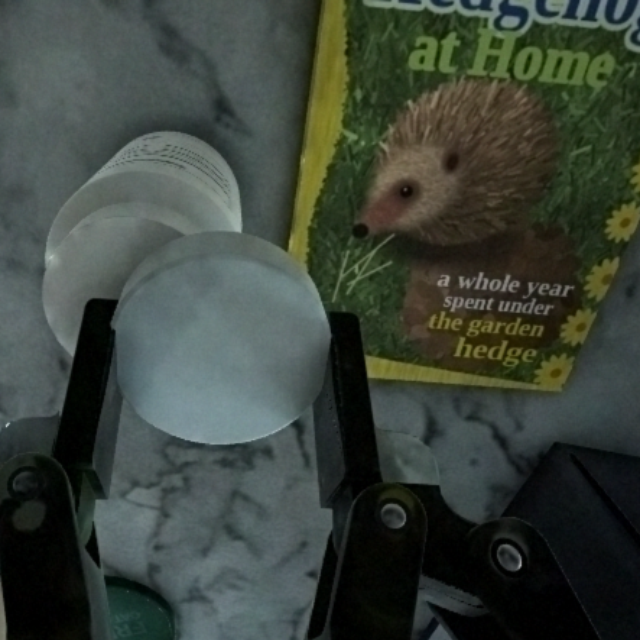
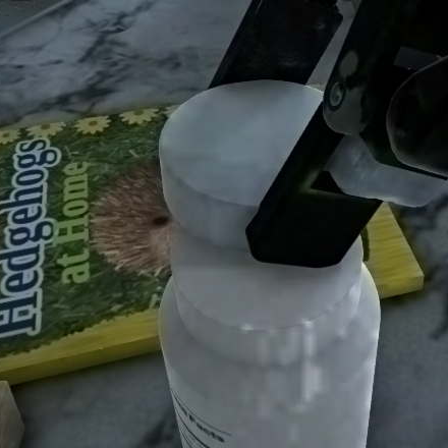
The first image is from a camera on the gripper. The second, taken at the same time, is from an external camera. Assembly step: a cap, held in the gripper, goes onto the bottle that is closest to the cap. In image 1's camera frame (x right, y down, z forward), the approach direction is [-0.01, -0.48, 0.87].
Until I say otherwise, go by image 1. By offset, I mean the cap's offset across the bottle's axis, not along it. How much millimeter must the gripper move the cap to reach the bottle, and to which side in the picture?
20.2 mm to the left

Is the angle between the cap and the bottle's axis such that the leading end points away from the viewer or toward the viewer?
Toward

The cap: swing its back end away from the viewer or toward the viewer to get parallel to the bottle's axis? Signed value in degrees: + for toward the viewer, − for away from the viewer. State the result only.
+3

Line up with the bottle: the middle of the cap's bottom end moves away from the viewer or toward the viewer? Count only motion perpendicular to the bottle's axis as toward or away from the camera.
Toward

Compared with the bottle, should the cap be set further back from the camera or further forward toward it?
Further forward
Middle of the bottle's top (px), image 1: (134, 306)
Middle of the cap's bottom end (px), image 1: (220, 329)
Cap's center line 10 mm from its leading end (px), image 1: (220, 353)
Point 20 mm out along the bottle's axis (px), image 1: (118, 349)
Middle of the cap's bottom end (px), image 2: (264, 178)
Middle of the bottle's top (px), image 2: (267, 247)
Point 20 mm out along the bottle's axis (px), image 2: (264, 179)
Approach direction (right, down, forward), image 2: [-0.01, 0.80, 0.60]
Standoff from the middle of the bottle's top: 1.4 mm
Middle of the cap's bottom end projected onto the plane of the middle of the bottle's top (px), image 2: (264, 182)
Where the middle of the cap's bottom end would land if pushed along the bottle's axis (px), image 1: (220, 327)
